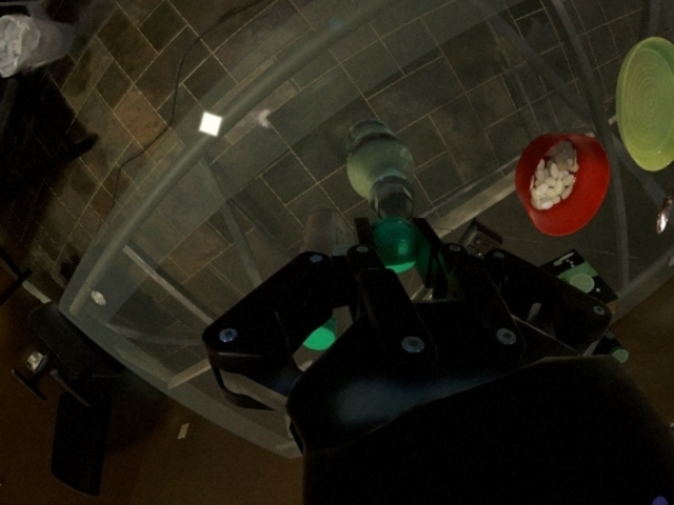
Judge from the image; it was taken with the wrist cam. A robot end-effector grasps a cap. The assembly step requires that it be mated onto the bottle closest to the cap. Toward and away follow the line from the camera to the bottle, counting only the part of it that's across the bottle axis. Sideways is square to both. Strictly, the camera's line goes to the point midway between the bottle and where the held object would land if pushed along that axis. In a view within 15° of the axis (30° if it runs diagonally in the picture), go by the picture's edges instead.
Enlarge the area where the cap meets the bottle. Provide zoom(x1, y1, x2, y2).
zoom(340, 160, 470, 290)
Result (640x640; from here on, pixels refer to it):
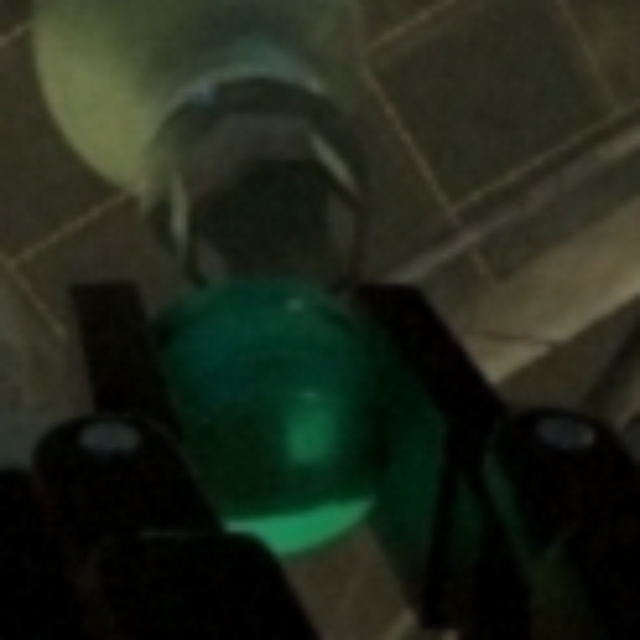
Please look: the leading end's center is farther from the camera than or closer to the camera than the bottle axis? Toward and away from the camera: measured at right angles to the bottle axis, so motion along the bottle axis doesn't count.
Farther
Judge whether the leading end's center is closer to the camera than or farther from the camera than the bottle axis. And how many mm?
Farther, 9.2 mm
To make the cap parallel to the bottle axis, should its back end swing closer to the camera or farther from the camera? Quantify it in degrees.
Closer, 15 degrees
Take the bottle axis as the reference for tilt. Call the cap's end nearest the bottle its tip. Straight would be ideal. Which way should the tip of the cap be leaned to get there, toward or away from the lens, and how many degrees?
Away from the lens, 15°
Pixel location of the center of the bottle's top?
[276, 242]
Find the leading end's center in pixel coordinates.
[246, 365]
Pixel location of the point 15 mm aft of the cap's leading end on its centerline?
[266, 472]
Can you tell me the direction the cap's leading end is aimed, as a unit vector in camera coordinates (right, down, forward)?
[-0.02, -0.75, 0.66]
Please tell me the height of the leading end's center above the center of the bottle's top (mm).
7.4 mm
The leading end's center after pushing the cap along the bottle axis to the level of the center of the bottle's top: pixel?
[237, 332]
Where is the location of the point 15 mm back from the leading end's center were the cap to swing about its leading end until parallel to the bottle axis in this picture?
[267, 442]
